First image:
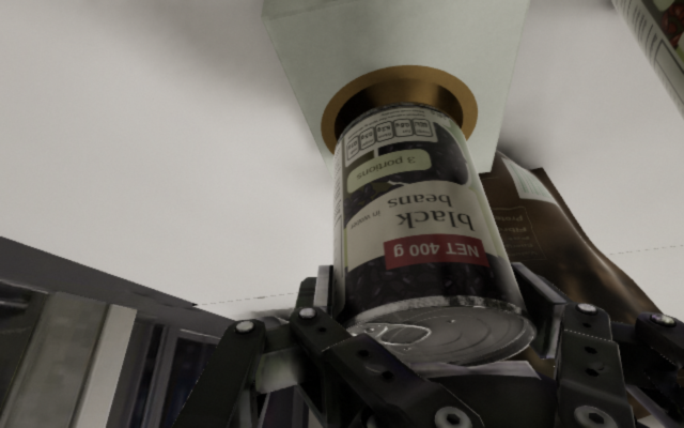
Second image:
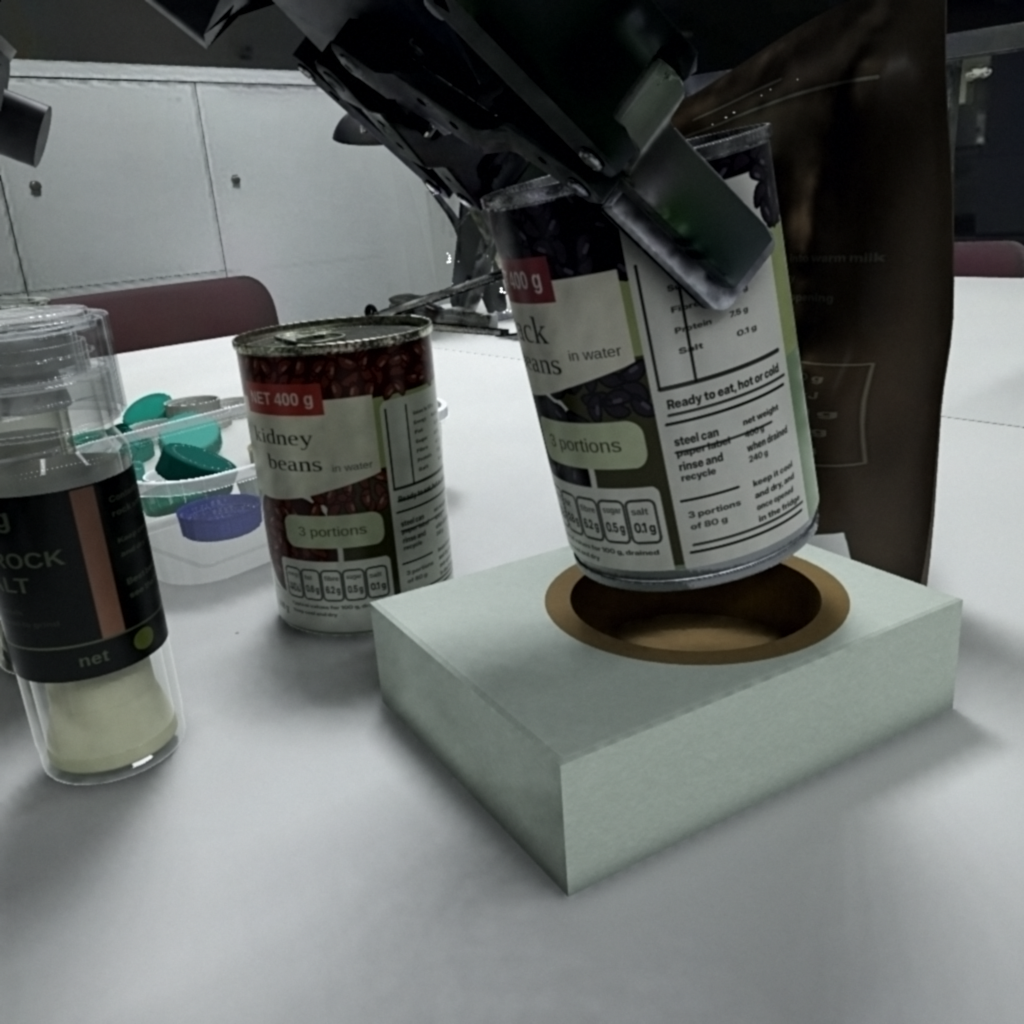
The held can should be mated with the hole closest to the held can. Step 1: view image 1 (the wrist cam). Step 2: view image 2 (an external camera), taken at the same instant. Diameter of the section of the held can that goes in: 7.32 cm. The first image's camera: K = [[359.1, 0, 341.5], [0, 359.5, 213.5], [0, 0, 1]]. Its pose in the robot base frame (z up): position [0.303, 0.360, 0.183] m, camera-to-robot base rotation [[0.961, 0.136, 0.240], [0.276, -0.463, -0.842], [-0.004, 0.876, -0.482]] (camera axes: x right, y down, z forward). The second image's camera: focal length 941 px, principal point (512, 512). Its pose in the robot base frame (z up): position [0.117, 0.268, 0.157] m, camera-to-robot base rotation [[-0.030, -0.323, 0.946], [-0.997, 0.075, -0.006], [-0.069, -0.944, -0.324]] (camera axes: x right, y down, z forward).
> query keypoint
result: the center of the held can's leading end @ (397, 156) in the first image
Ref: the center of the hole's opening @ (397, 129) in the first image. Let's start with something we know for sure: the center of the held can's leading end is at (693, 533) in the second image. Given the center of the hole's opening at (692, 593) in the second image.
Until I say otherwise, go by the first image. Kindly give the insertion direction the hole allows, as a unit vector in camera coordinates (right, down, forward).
[0.00, -0.88, 0.48]
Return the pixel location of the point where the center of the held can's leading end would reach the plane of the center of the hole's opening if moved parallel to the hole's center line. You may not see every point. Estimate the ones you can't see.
(395, 129)
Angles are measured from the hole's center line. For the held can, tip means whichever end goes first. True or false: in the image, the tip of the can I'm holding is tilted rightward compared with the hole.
False
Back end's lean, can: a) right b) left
a
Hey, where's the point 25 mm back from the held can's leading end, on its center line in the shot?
(403, 189)
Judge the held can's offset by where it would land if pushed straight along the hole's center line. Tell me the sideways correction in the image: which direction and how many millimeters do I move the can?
Right, 1 mm
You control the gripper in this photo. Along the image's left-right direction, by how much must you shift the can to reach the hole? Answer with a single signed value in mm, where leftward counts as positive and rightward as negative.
-1 mm
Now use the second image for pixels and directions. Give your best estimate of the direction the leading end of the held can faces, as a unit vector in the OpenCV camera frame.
[0.24, 0.91, 0.35]
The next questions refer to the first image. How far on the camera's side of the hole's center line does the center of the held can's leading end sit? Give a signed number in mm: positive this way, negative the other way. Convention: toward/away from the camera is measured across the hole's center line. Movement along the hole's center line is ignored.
1
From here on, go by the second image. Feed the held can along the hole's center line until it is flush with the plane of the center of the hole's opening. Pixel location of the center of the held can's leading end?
(693, 595)
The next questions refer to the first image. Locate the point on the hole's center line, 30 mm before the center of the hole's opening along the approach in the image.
(401, 171)
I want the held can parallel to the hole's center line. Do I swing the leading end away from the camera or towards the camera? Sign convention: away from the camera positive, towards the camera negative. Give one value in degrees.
-10
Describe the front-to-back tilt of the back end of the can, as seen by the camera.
Leaning toward the camera
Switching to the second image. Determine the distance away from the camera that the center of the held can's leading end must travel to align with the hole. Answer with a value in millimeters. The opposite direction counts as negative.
1
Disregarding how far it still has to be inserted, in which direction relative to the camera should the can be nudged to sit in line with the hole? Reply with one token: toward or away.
away
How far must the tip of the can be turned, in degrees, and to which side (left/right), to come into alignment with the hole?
9 degrees, left
